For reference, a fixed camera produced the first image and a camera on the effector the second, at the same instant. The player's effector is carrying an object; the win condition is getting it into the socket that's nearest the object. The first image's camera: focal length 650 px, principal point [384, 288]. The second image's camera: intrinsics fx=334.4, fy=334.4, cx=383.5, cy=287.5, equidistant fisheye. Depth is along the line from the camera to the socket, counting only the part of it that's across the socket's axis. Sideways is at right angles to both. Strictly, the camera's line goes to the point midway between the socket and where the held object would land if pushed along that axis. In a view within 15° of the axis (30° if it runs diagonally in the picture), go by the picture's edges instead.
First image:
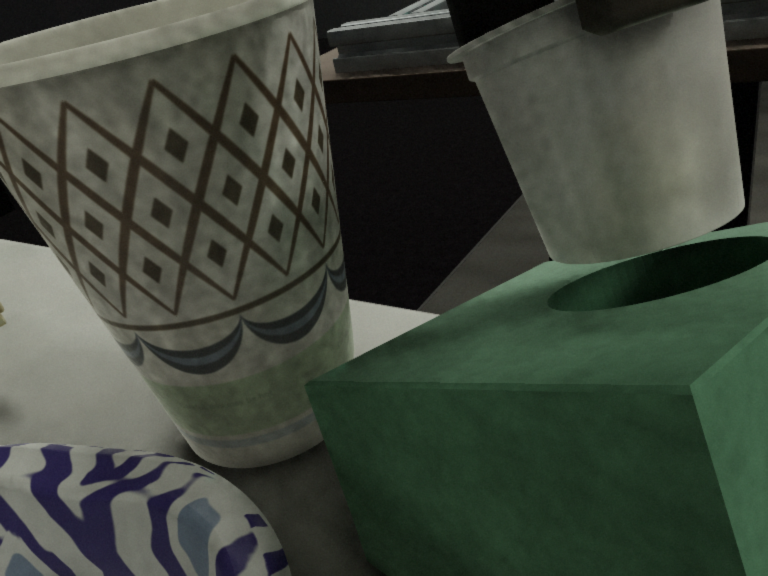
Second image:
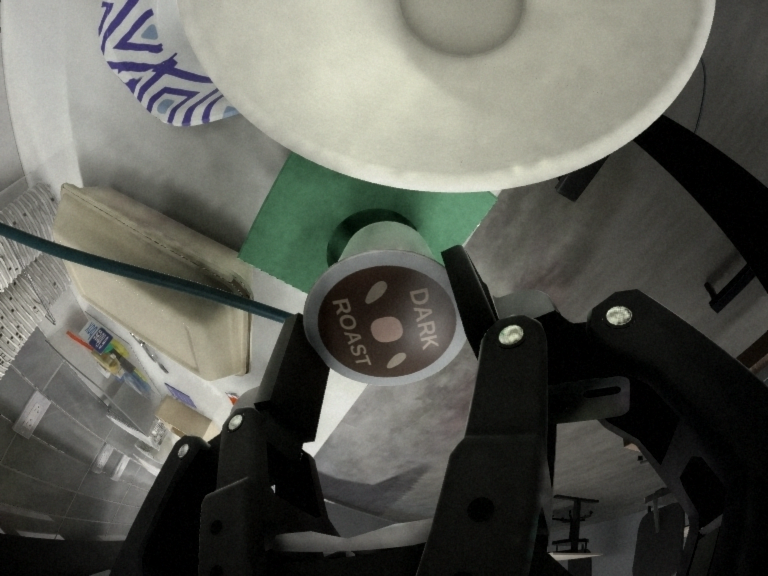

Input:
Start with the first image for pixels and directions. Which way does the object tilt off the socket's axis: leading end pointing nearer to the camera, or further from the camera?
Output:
Further

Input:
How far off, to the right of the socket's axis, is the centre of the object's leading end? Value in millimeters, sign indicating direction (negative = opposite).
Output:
0

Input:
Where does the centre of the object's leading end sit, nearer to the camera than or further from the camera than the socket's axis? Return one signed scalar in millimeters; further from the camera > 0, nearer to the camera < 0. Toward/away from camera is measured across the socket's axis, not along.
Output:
4

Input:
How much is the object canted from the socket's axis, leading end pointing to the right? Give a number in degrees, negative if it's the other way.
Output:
-1

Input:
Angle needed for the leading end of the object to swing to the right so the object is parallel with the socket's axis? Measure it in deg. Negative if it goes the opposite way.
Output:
1
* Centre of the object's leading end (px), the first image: [641, 229]
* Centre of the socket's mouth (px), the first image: [655, 272]
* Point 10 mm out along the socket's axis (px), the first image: [641, 223]
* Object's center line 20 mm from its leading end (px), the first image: [613, 131]
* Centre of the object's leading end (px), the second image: [386, 263]
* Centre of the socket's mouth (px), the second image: [375, 255]
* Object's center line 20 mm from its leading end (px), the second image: [386, 287]
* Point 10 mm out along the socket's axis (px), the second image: [376, 265]
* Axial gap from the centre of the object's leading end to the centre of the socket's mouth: 8 mm
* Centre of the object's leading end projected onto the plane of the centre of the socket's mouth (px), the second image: [385, 254]
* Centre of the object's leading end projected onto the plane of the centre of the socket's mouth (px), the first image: [653, 268]
